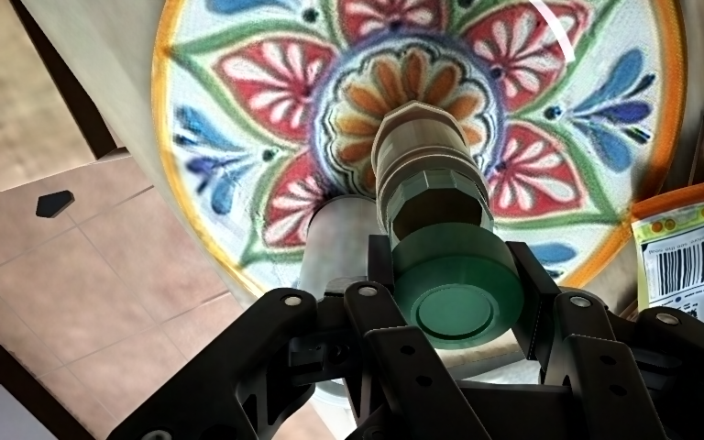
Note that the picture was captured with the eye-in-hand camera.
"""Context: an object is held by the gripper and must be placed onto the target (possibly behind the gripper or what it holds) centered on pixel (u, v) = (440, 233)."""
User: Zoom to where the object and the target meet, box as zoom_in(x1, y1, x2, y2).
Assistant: zoom_in(280, 100, 550, 370)
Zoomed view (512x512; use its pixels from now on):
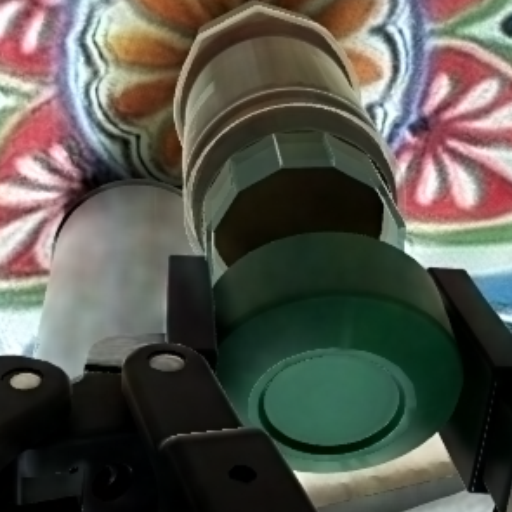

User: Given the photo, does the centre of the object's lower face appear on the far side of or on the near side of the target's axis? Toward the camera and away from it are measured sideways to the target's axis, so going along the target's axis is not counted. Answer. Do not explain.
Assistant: Far side

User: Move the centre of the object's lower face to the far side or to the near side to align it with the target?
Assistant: Near side

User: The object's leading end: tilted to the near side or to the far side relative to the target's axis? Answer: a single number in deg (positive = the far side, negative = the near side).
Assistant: -11

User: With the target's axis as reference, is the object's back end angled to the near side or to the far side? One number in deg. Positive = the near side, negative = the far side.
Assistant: -11

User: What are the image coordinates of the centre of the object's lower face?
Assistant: [320, 324]

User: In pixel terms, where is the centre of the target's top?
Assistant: [305, 252]

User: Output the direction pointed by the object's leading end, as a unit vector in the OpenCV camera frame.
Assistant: [0.06, -0.61, 0.79]

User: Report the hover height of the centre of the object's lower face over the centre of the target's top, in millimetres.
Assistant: 7.1 mm

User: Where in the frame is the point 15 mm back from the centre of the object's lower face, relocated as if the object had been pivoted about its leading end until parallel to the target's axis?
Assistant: [333, 375]

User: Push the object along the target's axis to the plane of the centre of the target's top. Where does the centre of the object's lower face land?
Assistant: [314, 303]
